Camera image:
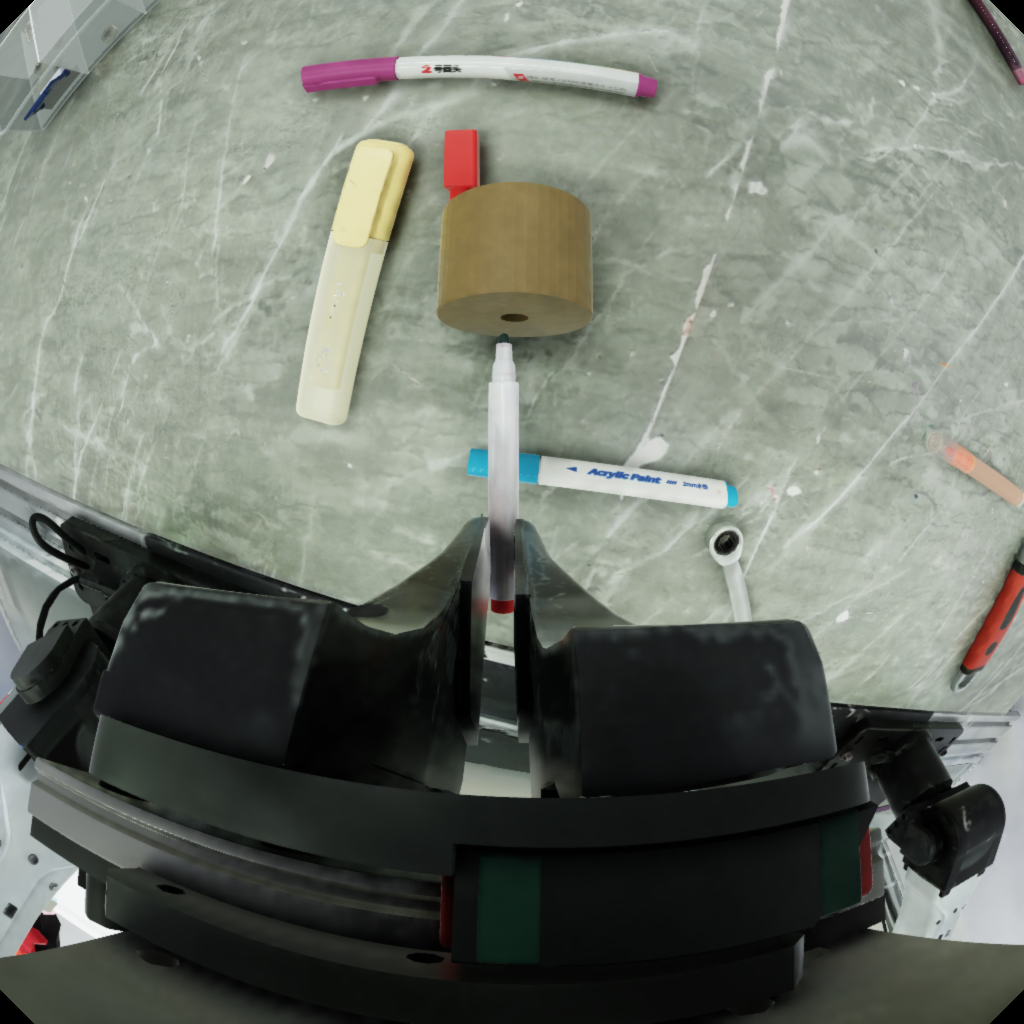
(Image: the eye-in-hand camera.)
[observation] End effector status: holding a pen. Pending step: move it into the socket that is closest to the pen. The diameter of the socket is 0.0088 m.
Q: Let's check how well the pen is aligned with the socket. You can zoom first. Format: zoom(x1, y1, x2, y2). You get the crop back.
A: zoom(440, 300, 570, 430)
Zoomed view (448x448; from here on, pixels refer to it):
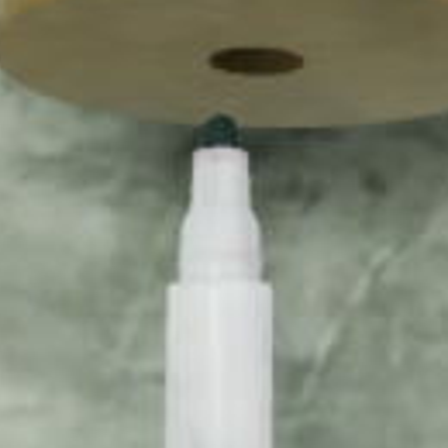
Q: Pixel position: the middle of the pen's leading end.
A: (220, 115)
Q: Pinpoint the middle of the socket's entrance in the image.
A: (256, 61)
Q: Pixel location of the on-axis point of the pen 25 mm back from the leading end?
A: (219, 391)
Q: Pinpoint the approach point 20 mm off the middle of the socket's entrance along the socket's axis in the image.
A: (251, 273)
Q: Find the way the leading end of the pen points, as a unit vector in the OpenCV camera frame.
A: [0.00, -0.99, -0.12]
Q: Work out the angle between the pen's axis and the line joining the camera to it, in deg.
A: 76°
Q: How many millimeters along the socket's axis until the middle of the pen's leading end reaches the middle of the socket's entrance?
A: 5.9 mm
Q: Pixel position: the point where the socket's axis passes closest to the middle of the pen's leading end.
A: (255, 122)
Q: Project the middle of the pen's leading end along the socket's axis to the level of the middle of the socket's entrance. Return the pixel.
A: (222, 53)
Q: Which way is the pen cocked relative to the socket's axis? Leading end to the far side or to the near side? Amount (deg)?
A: near side, 1°
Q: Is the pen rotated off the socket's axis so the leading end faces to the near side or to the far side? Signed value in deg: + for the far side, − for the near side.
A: -1
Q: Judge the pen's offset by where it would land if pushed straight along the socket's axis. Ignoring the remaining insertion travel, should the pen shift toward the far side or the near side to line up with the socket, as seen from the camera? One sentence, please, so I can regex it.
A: It should shift toward the far side.
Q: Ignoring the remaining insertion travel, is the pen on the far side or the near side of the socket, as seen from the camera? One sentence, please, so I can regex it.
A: It is on the near side.
